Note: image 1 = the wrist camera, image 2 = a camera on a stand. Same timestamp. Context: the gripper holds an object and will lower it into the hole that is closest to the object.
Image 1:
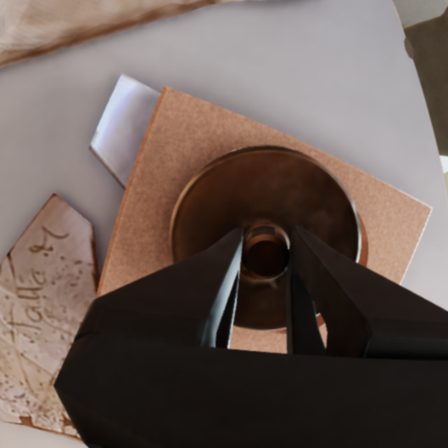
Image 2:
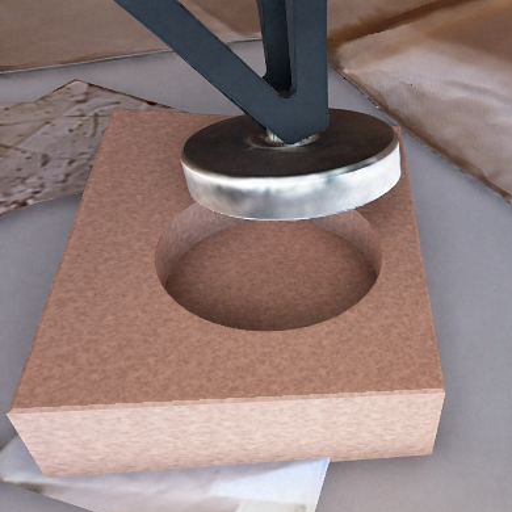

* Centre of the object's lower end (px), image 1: [265, 235]
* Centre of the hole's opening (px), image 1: [300, 262]
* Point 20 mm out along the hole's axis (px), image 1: [318, 278]
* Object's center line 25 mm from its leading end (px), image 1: [265, 256]
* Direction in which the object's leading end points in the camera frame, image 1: [-0.05, -0.35, 0.93]
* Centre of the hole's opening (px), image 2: [273, 250]
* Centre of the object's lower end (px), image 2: [299, 177]
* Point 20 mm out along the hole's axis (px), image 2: [270, 201]
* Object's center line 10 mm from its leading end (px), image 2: [294, 149]
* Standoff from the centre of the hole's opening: 1.1 cm
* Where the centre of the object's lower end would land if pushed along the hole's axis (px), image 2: [300, 204]
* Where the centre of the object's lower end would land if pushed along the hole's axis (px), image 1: [257, 228]
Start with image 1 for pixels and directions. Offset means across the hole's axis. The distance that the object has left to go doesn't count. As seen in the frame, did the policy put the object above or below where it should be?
Above
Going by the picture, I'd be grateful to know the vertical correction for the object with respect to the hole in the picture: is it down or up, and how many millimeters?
Down, 17 mm
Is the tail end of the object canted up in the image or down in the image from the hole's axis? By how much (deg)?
Down, 1°
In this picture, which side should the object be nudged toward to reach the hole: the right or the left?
It should be nudged toward the right.
